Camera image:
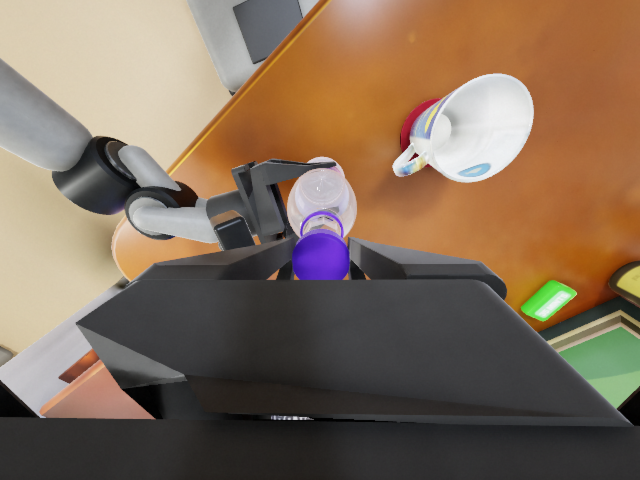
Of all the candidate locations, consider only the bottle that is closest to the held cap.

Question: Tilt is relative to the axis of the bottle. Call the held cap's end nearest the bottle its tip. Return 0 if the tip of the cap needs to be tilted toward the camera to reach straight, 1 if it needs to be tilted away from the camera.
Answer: 0
